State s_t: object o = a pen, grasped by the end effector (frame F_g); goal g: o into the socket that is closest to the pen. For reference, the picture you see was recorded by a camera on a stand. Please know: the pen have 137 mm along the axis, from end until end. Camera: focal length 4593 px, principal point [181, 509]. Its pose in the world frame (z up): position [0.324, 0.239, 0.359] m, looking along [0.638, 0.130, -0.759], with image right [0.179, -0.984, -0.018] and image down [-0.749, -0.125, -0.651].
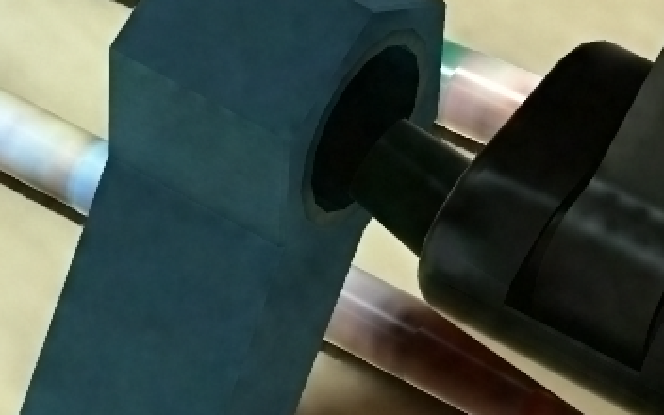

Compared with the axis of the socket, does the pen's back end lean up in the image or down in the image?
down
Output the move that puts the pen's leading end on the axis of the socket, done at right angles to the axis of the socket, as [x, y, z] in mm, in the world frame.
[0.7, -0.4, 1.9]
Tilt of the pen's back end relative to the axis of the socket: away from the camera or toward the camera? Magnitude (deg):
11° away
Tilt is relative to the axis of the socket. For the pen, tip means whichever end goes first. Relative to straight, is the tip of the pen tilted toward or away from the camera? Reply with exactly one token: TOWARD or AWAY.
TOWARD
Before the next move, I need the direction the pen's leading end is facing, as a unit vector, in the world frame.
[0.45, 0.86, 0.24]
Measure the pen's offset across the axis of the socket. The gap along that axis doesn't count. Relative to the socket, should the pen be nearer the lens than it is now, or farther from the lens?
Nearer
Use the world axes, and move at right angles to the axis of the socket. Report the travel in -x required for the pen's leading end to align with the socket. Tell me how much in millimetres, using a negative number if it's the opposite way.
-1
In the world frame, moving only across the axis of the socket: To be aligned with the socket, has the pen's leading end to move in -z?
no
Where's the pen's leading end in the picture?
[375, 156]
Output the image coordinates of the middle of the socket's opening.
[365, 128]
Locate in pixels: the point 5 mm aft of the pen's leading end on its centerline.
[417, 187]
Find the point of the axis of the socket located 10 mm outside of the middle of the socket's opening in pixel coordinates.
[453, 174]
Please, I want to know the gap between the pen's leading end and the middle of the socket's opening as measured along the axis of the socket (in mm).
2
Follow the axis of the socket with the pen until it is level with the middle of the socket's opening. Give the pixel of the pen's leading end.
[360, 148]
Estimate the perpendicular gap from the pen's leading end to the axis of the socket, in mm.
2
